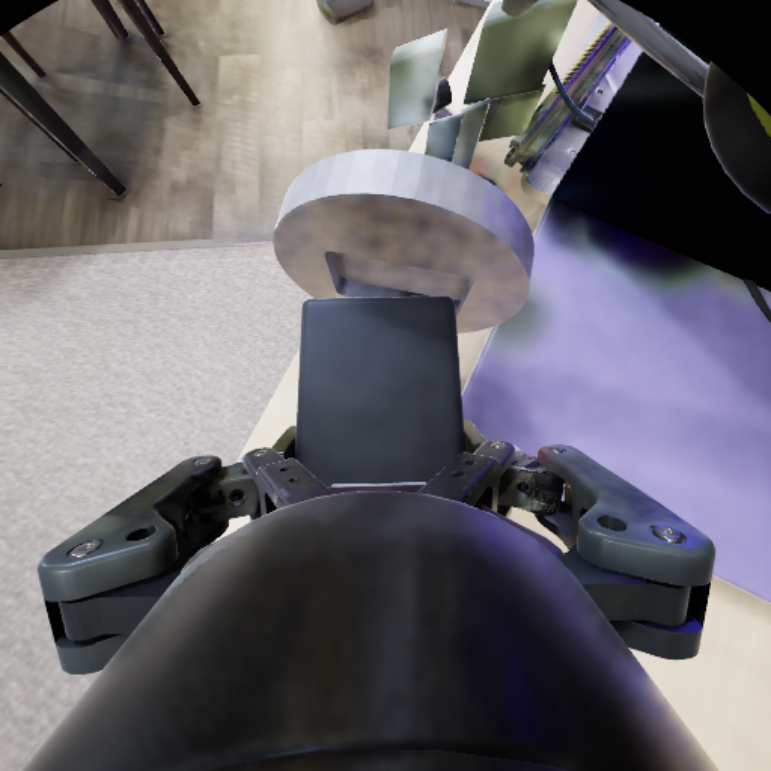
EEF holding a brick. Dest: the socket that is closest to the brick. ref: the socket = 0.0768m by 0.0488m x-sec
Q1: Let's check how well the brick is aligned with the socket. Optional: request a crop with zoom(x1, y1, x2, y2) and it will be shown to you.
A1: zoom(240, 190, 580, 530)
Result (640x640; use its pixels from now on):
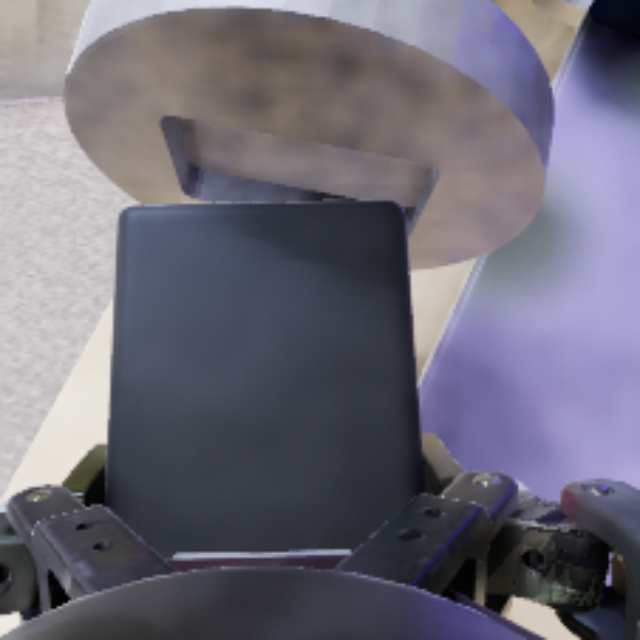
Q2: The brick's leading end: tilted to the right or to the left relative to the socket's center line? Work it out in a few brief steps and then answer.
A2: Leading end at (263, 234)
50 mm back along its center line: (265, 405)
If it were straight, that would be at (224, 402)
The difference has a component of 40.1 px to the right
At about 3.67 px/mm, that's 40.1 / 3.67 = 10.9 mm
Its tail end leans asin(10.9 / 50) = 13° that way, so its leading end points to the left
=> Left
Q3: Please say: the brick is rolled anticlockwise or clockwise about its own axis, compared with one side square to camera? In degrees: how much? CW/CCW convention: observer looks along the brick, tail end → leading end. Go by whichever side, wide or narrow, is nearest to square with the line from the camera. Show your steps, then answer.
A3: Across its leading end, its midline runs from (138, 237) to (388, 232)
Square to the camera, that would run from (138, 236) to (387, 233)
So it's rolled about 1° anticlockwise
=> Anticlockwise, 1°
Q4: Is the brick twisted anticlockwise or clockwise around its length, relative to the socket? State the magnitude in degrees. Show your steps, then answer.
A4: Across its leading end, its midline runs from (138, 237) to (388, 232)
Matched to the socket, that would run from (138, 237) to (388, 232)
So it's rolled about 0°
=> 0°
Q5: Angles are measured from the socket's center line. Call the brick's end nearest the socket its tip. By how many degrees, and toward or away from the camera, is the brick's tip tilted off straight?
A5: 4 degrees, away from the camera.
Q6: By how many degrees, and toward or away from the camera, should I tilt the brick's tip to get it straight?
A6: 4 degrees, toward the camera.
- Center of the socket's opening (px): (296, 184)
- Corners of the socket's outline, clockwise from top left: (156, 112), (444, 167), (408, 240), (183, 196)
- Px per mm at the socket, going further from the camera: 1.6
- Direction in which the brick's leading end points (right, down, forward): [-0.02, -0.97, 0.23]
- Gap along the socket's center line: 18.8 mm
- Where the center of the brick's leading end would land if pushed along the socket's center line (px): (276, 175)
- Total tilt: 13°
